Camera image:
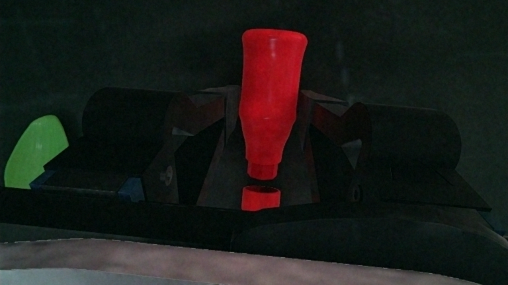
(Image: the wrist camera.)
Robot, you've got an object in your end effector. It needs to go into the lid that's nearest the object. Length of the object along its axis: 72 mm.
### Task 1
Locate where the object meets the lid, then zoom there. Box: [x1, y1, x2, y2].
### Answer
[210, 60, 350, 200]
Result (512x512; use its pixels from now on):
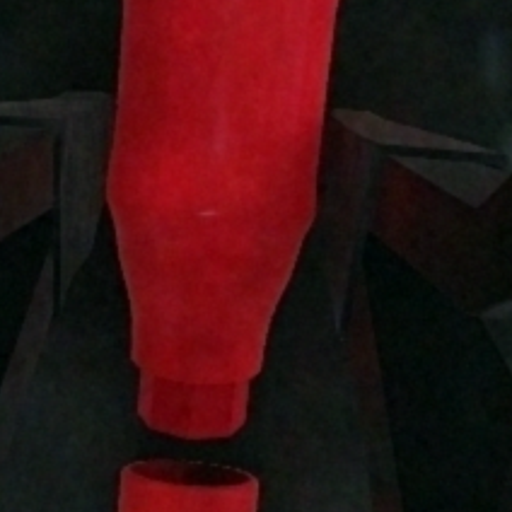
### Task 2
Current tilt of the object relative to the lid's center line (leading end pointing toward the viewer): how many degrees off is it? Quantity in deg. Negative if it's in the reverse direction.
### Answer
-15
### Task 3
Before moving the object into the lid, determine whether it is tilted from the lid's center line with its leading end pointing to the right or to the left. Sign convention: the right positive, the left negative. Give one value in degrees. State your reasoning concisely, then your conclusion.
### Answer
Leading end at (191, 417)
50 mm back along its center line: (223, 72)
If it were straight, that would be at (218, 78)
The difference has a component of 4.0 px to the right
At about 7.15 px/mm, that's 4.0 / 7.15 = 0.6 mm
Its rear end leans asin(0.6 / 50) = 1° that way, so its leading end points to the left
=> -1
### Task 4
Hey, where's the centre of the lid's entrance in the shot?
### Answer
(190, 473)
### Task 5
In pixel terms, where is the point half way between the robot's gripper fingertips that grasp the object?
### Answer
(214, 147)
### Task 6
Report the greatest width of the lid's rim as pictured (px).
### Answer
116 px
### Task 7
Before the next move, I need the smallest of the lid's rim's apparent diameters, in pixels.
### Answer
23 px
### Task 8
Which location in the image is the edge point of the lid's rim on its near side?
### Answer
(189, 485)
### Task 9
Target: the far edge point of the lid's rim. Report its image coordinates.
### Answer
(190, 462)
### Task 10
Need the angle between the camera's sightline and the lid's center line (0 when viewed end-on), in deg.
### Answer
79°
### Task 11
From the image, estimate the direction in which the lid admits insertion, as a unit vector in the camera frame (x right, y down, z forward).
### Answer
[-0.08, 1.00, 0.03]
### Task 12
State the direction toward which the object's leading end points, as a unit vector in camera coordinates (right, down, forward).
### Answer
[-0.08, 0.95, 0.29]
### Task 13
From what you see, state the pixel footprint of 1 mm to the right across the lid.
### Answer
6.7
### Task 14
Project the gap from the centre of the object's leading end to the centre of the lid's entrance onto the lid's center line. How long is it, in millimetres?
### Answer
8.3 mm
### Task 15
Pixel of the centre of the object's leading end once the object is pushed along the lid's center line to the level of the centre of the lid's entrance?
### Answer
(186, 472)
